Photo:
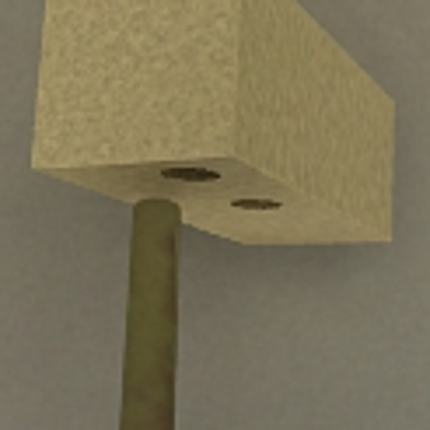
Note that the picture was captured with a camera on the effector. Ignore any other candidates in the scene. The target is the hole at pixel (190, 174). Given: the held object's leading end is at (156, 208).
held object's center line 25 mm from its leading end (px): (149, 378)
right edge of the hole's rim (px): (221, 176)
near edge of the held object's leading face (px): (157, 196)
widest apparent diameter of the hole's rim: 61 px
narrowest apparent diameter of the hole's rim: 13 px
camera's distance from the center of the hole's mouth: 12.5 cm
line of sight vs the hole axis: 78 deg
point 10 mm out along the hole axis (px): (186, 248)
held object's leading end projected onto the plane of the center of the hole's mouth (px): (158, 185)
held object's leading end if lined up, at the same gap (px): (189, 199)
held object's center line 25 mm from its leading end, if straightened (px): (145, 387)
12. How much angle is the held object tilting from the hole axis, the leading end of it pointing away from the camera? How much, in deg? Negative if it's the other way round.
19
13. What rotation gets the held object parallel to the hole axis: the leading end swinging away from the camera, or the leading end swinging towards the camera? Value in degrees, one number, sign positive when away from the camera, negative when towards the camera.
-19
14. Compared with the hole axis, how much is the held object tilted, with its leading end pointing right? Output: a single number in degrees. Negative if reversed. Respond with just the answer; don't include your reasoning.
-1
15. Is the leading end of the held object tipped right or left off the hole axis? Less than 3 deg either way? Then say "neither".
neither
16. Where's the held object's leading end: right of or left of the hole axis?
left
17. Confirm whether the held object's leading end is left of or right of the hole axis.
left
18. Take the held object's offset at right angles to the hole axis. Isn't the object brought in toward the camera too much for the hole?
No
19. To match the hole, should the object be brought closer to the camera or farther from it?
Closer
